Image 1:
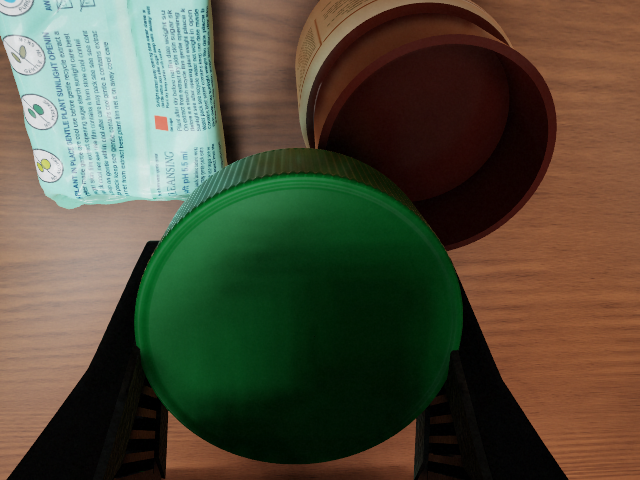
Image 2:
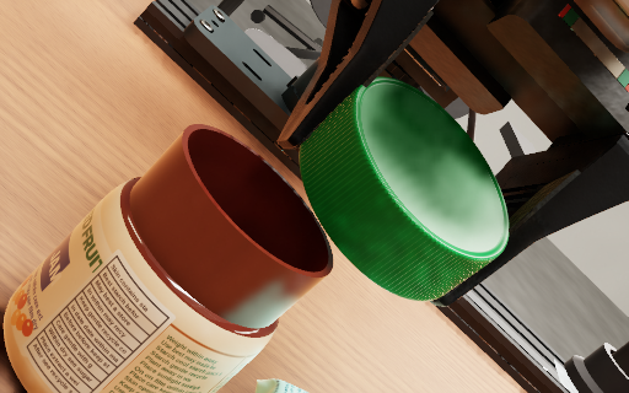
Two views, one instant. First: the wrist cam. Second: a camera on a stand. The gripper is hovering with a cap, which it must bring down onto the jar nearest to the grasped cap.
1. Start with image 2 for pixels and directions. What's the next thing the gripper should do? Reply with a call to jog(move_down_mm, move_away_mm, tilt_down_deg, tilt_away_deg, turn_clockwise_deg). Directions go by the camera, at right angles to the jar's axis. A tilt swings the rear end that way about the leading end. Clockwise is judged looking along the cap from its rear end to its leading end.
jog(-26.6, -33.7, -4, 15, 0)
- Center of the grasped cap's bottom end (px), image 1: x=299, y=284
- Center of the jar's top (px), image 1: x=436, y=159
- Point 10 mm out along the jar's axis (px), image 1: x=447, y=179
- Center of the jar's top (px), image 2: x=260, y=198
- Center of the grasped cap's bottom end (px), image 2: x=380, y=207
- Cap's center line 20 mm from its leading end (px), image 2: x=425, y=172
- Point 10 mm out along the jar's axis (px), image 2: x=284, y=175
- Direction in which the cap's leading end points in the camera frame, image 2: [-0.65, 0.53, 0.54]
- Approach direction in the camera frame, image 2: [-0.69, 0.66, 0.30]
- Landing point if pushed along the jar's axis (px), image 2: x=346, y=237
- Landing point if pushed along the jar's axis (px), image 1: x=297, y=248

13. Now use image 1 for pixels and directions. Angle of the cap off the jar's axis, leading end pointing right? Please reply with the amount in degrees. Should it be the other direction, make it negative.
-4

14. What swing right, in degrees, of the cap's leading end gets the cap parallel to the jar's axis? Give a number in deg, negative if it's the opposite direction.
4
